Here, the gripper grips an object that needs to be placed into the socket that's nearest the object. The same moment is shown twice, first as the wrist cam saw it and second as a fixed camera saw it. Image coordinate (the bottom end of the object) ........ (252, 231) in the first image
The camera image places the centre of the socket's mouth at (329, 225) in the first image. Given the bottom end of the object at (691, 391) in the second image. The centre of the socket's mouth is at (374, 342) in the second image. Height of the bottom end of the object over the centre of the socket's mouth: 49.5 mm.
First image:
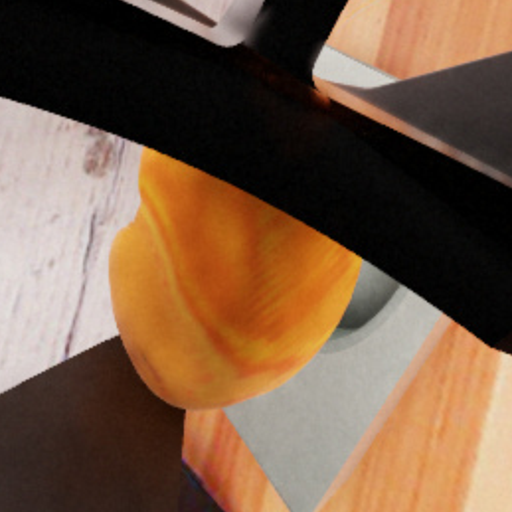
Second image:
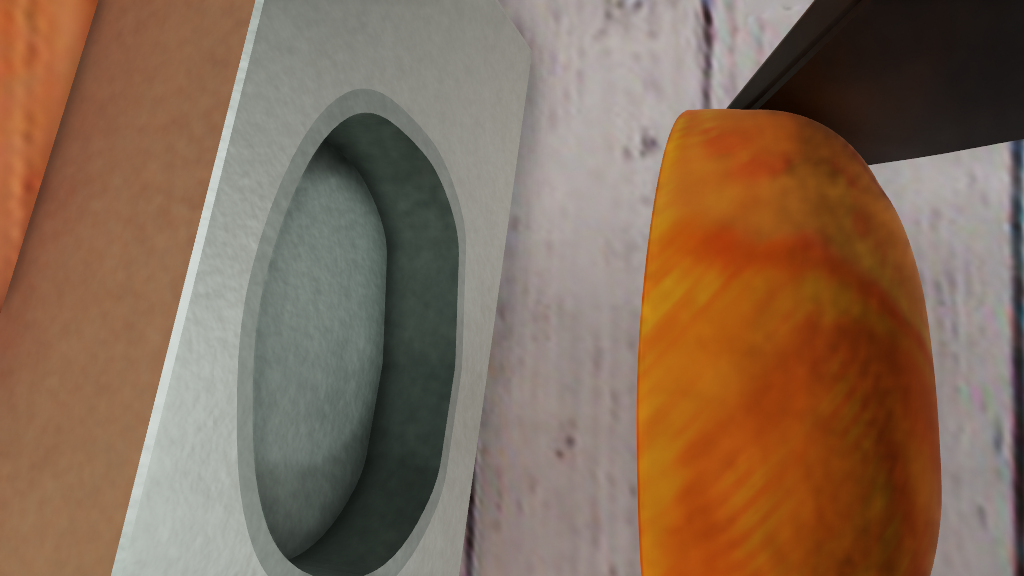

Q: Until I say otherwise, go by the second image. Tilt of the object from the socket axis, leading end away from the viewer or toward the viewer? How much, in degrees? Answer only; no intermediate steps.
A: 0.7° away
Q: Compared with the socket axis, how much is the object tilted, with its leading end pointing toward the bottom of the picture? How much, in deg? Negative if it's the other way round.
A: 1.5
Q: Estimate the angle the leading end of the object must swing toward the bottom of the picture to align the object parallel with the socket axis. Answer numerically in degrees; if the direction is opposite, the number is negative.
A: -1.5
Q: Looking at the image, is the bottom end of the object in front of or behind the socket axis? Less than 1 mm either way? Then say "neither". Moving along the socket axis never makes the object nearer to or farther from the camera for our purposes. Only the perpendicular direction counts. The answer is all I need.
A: in front
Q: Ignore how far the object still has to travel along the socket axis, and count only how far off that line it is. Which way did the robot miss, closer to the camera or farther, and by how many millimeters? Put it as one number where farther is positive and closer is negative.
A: -8 mm
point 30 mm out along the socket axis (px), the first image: (272, 230)
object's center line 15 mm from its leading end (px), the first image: (200, 238)
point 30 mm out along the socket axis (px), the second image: (561, 348)
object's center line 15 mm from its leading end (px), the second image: (829, 394)
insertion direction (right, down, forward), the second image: [-0.91, 0.00, 0.42]
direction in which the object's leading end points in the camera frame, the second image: [-0.91, 0.03, 0.42]
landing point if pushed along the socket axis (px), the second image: (340, 373)
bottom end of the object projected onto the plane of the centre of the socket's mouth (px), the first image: (357, 222)
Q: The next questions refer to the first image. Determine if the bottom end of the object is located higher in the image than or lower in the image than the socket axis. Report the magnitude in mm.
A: 0 mm
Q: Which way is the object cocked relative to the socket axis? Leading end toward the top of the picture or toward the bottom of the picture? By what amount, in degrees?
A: 1.6° up
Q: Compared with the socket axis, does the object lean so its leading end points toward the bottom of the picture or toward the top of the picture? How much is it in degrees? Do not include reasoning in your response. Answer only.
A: 1.6° up
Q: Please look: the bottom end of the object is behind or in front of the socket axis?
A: in front
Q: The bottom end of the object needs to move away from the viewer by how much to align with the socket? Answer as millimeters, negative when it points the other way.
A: 9
